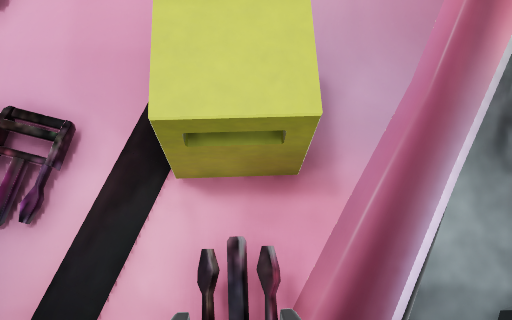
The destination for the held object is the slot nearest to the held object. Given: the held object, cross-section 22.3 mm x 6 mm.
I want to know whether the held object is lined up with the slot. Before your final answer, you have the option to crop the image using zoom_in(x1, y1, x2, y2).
zoom_in(80, 70, 330, 320)
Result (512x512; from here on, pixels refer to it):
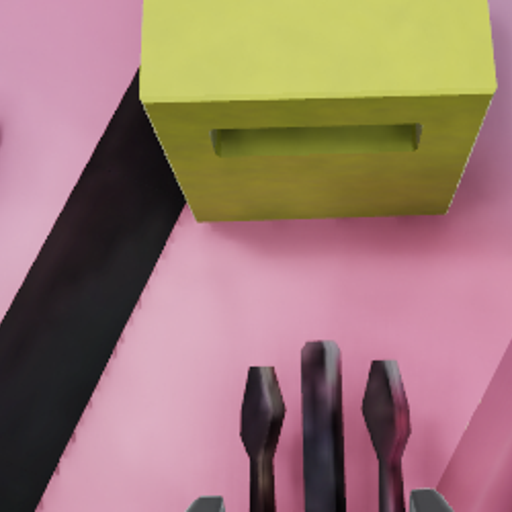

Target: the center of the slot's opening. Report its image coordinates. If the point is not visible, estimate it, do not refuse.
(316, 140)

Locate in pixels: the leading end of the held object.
(320, 341)

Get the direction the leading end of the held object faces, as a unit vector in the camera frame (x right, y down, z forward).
[-0.04, -0.98, 0.22]

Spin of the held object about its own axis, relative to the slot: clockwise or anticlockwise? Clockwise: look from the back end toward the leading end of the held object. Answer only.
Anticlockwise

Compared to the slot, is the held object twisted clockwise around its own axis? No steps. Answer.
No

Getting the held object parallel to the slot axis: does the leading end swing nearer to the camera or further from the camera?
Further

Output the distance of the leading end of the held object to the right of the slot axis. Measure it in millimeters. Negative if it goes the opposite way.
-0.3

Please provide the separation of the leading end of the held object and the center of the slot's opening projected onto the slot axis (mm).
22.8

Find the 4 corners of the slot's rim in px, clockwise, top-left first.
(207, 129), (423, 123), (417, 151), (216, 157)

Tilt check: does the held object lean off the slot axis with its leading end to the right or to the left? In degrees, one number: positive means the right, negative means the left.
0.1

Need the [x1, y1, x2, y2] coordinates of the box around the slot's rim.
[207, 123, 423, 157]

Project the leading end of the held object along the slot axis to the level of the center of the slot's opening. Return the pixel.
(315, 164)

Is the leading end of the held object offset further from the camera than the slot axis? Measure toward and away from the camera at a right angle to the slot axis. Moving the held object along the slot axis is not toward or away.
Yes

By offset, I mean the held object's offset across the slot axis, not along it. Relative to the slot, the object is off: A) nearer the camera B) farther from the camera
B

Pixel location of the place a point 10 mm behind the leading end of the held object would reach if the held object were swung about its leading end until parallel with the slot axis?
(322, 427)

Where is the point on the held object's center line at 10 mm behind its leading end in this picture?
(322, 427)
